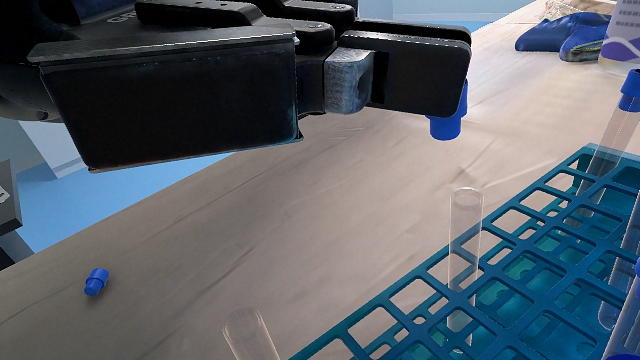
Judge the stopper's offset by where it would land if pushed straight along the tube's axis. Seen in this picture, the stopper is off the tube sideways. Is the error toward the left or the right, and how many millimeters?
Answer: Toward the left, 7.9 mm
